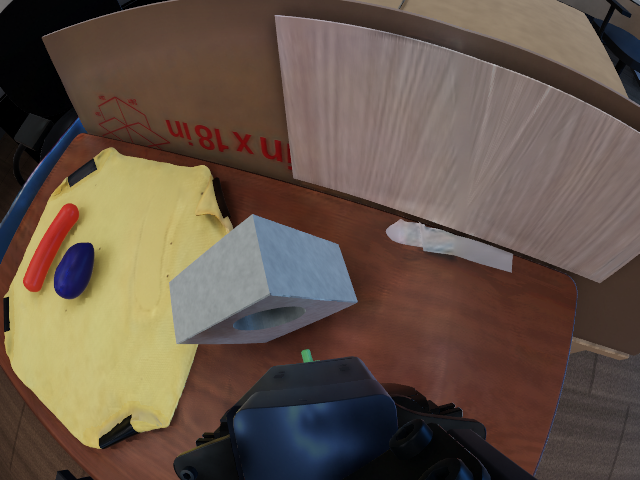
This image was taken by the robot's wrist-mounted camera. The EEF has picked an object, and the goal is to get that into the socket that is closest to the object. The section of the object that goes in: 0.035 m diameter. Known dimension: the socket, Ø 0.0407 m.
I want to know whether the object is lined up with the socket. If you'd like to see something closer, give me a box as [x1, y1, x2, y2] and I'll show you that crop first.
[180, 210, 390, 420]
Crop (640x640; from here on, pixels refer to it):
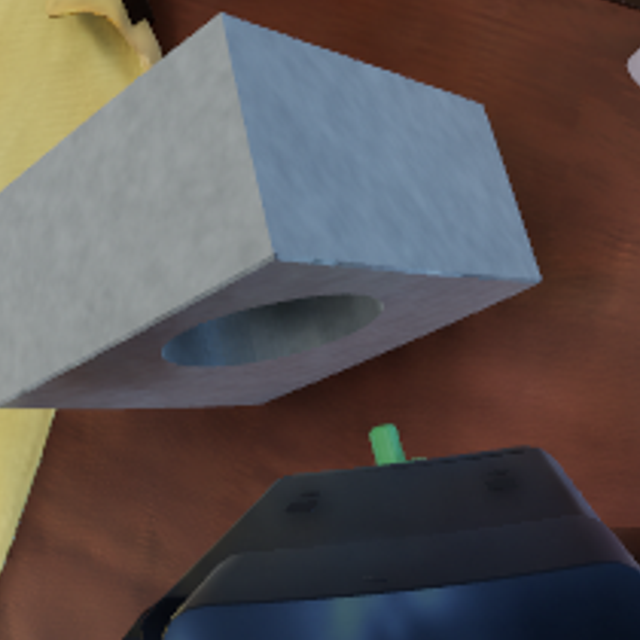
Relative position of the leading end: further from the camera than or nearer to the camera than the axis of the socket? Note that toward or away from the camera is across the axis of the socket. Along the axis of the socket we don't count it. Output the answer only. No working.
Nearer
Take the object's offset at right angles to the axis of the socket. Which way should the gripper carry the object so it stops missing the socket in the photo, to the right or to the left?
It should carry it to the left.
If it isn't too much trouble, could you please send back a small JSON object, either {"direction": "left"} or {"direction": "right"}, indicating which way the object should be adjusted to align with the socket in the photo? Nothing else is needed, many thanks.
{"direction": "left"}
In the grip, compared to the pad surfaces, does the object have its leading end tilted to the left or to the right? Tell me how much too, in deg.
Left, 8.7 degrees
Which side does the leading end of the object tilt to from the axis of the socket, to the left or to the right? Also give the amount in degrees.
Right, 0.6 degrees
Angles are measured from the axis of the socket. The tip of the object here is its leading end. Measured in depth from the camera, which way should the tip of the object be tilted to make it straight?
Toward the camera
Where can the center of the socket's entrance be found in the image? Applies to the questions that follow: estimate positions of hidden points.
(272, 334)
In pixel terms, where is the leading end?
(381, 427)
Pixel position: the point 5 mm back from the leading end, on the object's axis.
(389, 456)
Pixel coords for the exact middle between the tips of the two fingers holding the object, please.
(450, 609)
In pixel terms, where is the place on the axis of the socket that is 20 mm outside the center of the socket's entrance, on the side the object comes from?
(299, 442)
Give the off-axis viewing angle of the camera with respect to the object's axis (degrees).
76.9 degrees
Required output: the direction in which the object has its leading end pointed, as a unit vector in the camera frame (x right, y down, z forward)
[-0.27, -0.81, 0.52]
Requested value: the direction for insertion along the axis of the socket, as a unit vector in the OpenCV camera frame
[-0.27, -0.86, 0.43]
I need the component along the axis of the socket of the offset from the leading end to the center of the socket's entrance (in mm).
22.8 mm
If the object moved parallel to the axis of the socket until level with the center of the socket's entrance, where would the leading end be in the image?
(344, 292)
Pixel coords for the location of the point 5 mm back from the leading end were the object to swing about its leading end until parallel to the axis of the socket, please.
(389, 457)
